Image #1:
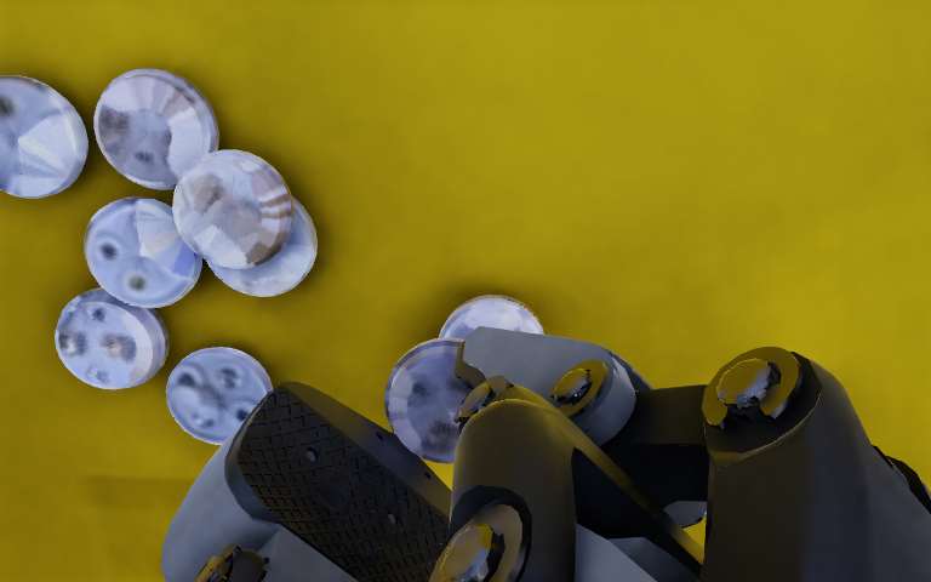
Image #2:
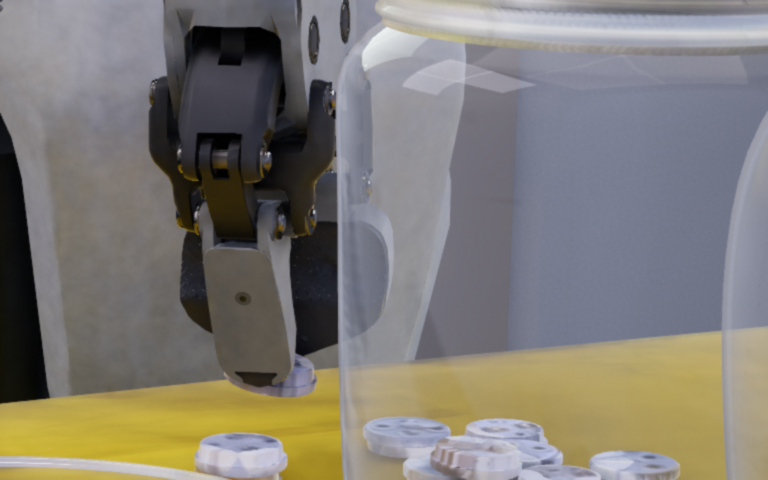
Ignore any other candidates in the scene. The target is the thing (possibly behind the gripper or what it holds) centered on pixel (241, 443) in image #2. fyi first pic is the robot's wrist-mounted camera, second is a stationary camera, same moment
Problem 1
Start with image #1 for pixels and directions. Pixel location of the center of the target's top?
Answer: (492, 360)

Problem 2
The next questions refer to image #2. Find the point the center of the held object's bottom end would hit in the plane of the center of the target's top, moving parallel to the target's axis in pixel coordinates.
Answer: (268, 438)

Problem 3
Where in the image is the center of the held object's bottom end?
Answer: (269, 382)

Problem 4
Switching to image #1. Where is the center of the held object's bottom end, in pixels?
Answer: (449, 397)

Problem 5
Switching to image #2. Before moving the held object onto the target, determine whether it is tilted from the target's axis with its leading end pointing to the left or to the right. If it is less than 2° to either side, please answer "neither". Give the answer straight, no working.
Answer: left

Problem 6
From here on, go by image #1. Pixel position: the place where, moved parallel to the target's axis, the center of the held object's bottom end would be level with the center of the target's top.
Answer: (451, 363)

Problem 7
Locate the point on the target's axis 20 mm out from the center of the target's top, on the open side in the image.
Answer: (496, 402)

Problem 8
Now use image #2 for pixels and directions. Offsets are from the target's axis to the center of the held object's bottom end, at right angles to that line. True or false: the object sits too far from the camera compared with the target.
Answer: True

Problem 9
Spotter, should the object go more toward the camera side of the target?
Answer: Yes

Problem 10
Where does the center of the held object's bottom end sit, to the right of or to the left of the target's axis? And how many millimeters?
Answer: right, 7.5 mm

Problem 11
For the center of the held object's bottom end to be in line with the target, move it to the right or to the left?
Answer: left

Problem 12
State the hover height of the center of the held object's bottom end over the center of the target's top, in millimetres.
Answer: 16.2 mm

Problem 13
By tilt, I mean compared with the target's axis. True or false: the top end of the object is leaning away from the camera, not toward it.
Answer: False

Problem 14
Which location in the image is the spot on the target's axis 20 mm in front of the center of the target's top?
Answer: (242, 373)

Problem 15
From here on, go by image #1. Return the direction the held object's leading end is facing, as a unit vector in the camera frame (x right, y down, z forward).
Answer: [0.07, -0.19, 0.98]

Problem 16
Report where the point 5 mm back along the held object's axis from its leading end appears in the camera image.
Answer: (446, 406)

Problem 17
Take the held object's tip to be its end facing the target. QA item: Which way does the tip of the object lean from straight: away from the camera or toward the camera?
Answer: The tip leans 8° away from the camera.

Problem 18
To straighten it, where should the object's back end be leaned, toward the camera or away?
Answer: It should be leaned away from the camera.

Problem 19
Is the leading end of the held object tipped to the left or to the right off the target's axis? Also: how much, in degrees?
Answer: right, 4°
